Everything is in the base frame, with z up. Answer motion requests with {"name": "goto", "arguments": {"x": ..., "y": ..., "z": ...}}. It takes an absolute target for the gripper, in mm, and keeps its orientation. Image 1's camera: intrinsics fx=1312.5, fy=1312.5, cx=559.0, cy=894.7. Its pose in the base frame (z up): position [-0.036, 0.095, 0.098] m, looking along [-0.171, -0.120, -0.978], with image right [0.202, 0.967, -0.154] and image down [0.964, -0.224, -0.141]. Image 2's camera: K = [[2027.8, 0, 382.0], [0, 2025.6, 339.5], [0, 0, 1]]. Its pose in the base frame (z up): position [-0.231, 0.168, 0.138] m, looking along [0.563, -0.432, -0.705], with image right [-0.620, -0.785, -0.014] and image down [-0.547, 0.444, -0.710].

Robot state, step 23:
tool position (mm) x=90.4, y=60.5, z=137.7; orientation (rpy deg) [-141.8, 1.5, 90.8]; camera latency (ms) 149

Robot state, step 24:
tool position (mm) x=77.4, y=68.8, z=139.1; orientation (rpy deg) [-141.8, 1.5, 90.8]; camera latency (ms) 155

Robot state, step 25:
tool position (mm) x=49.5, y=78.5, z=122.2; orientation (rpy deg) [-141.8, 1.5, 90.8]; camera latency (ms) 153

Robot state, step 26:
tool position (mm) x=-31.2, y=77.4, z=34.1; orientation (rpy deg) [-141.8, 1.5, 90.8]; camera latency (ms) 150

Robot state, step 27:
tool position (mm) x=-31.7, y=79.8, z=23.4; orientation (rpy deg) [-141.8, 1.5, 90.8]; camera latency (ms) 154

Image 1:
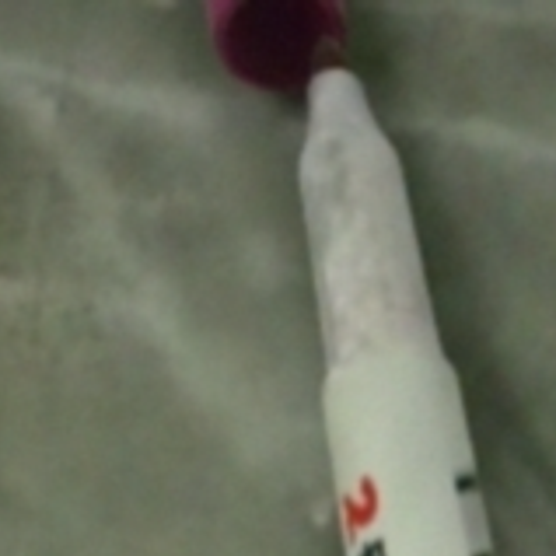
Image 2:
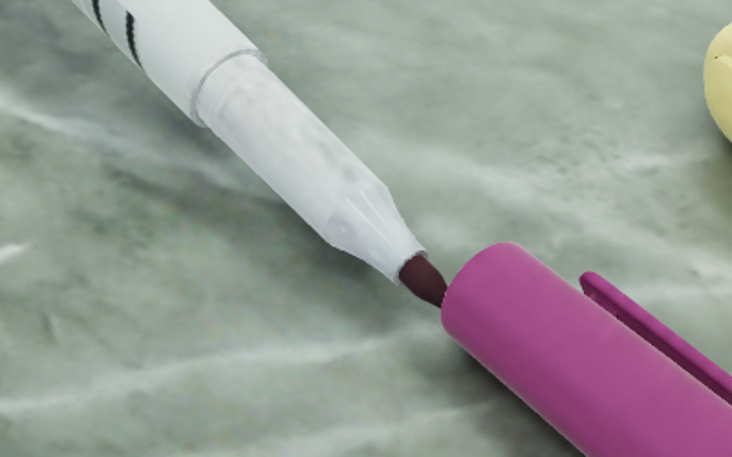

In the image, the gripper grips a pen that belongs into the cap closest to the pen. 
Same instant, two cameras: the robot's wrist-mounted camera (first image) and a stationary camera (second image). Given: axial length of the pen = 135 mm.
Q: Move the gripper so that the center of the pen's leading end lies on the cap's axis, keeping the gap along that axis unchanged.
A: {"name": "goto", "arguments": {"x": -31.7, "y": 76.3, "z": 23.9}}

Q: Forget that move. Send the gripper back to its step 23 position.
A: {"name": "goto", "arguments": {"x": 90.4, "y": 60.5, "z": 137.7}}
